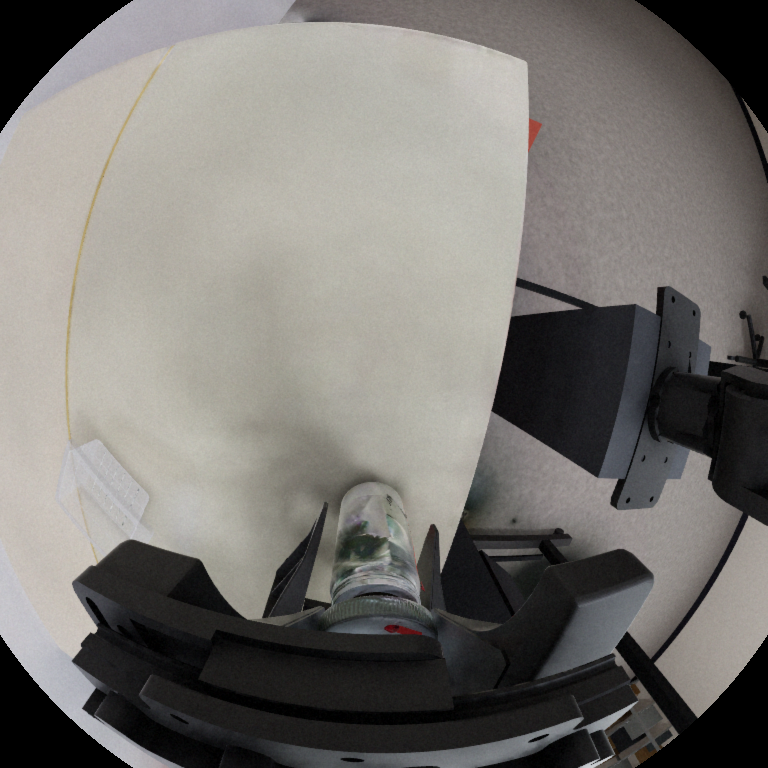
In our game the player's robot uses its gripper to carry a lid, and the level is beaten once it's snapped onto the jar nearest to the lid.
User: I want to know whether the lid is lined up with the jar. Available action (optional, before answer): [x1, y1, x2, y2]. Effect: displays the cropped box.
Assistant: [310, 520, 480, 690]
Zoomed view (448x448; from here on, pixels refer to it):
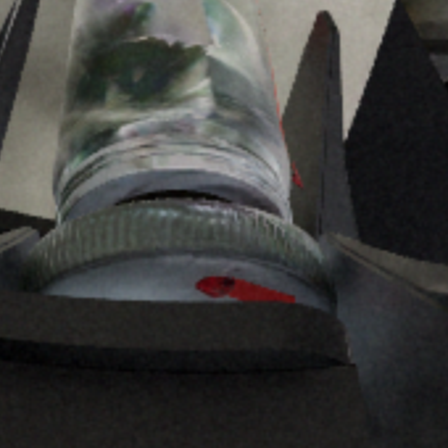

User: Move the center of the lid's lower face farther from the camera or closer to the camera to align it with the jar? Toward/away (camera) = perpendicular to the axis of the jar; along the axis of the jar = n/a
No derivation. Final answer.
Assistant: Farther

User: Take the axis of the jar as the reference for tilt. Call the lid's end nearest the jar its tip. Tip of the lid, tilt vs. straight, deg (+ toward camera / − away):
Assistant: 2°

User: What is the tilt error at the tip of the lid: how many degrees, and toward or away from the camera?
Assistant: 2° toward the camera

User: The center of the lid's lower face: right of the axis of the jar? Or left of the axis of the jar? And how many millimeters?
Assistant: Left, 0.2 mm

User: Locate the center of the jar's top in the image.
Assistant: (174, 244)

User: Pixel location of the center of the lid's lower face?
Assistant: (175, 289)

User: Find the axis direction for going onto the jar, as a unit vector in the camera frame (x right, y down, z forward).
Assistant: [-0.05, -0.14, 0.99]

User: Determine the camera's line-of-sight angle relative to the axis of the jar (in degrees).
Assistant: 50 deg

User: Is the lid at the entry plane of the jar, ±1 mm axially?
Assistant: No

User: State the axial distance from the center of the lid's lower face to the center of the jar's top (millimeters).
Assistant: 19.2 mm

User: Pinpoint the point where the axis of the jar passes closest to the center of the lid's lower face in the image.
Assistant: (178, 319)

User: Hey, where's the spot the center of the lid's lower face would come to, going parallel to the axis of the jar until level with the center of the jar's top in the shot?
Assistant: (171, 213)
